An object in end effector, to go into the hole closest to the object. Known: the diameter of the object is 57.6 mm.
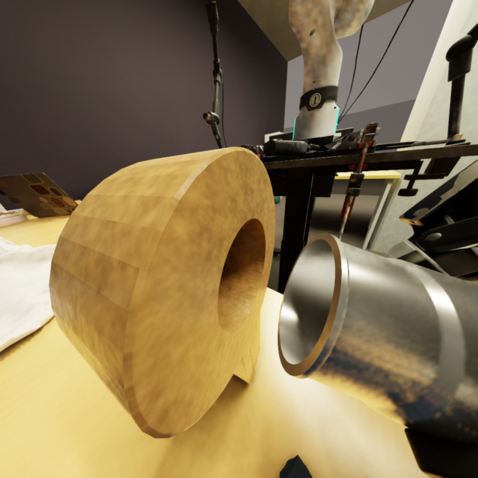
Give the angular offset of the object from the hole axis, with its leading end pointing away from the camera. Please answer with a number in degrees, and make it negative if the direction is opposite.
-17

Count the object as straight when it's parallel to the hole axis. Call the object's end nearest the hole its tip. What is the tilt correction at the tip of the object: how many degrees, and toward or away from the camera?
17° away from the camera

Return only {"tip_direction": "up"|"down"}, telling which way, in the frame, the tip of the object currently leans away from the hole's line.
{"tip_direction": "up"}

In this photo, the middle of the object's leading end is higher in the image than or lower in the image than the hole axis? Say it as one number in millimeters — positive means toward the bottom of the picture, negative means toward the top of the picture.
3

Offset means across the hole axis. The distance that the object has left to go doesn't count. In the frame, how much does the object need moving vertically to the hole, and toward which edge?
3 mm, toward the top edge

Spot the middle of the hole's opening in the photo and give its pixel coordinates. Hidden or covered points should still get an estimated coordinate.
x=249, y=273

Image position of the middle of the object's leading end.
x=300, y=293

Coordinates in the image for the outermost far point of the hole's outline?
x=261, y=277

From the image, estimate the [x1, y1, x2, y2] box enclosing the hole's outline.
[217, 218, 265, 333]

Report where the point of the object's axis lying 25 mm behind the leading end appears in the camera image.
x=359, y=316

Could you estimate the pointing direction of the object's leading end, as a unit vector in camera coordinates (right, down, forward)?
[-0.93, -0.33, 0.17]

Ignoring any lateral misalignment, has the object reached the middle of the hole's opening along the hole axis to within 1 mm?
no

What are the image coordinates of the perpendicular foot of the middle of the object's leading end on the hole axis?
x=301, y=287

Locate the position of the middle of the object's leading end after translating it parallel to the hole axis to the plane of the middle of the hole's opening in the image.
x=247, y=277

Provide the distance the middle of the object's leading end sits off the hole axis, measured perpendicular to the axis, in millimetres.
3
